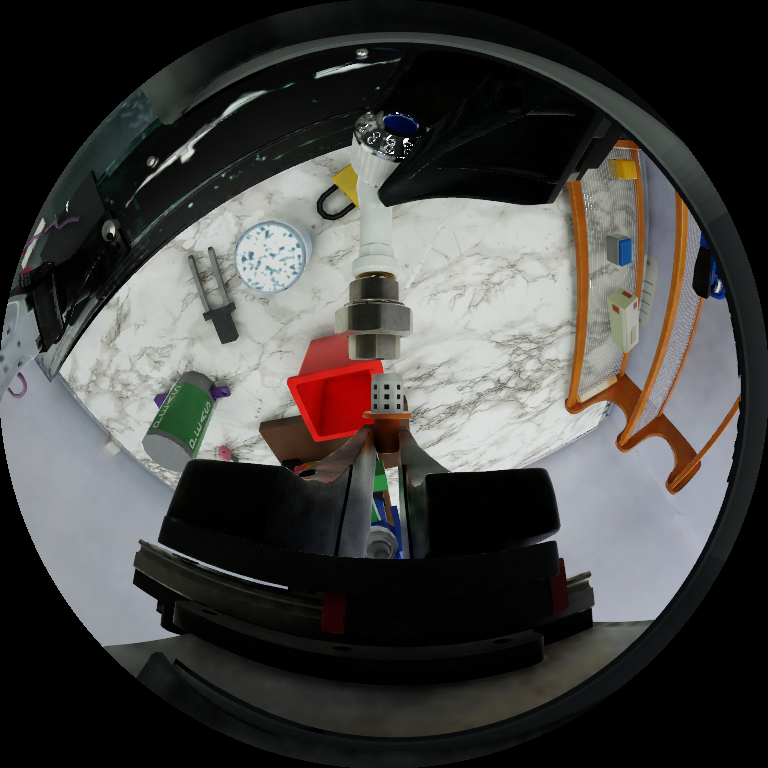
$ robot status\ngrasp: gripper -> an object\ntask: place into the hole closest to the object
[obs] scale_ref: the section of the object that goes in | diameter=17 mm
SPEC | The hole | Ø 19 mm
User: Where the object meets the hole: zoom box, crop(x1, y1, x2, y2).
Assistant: crop(340, 320, 500, 480)
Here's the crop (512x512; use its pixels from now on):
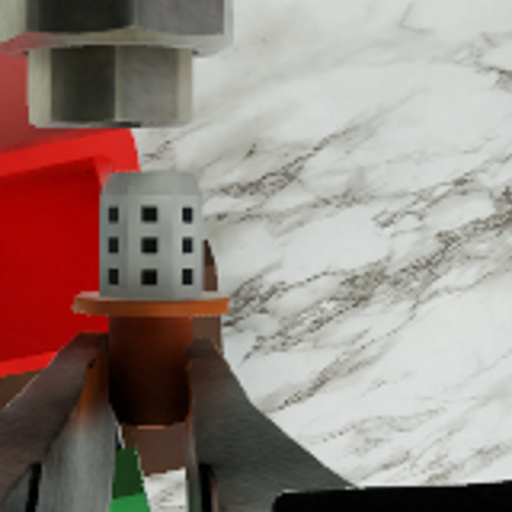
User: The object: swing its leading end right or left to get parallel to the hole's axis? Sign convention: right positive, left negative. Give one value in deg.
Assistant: -1
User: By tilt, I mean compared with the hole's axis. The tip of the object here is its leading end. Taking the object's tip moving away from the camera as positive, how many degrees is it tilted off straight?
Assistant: 7°
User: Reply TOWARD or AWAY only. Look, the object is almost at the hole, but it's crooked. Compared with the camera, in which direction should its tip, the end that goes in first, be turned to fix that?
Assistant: TOWARD
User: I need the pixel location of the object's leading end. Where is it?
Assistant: (152, 173)
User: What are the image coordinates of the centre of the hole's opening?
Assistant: (111, 127)
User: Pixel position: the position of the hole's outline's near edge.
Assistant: (110, 127)
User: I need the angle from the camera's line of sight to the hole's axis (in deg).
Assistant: 90
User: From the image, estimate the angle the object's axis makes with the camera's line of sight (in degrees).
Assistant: 86
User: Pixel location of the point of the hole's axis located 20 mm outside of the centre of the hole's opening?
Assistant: (112, 245)
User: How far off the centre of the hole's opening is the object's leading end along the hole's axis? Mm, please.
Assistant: 7.9 mm
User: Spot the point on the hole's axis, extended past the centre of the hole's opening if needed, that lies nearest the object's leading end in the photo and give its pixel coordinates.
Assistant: (111, 174)
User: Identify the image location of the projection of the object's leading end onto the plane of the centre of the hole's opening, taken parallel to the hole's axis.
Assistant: (151, 127)
